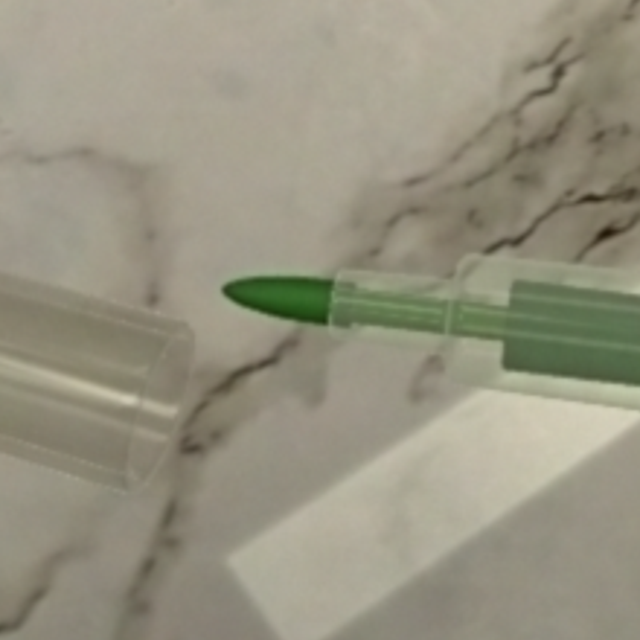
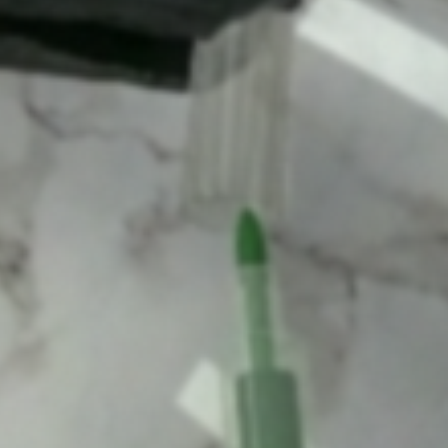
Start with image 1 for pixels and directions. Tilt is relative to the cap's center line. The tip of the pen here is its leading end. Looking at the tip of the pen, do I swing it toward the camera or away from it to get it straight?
Away

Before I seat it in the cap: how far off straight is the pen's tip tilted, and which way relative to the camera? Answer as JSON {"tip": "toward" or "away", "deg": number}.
{"tip": "toward", "deg": 2.9}

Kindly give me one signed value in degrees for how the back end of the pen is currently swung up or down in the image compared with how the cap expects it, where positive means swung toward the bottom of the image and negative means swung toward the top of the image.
-9.5°

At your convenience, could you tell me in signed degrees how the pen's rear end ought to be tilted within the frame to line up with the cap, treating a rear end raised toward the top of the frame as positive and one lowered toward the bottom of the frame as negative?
-9.5°

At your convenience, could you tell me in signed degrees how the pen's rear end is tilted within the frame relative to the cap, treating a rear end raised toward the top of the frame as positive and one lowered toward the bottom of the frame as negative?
+9.5°

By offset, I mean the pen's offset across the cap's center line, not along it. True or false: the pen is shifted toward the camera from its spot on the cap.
True

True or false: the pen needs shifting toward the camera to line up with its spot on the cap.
False

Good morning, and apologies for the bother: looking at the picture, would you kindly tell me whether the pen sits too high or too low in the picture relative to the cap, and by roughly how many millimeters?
Too high, by 7.4 mm

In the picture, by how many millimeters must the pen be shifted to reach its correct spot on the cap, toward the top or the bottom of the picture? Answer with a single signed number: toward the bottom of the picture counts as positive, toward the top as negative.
+7.4 mm
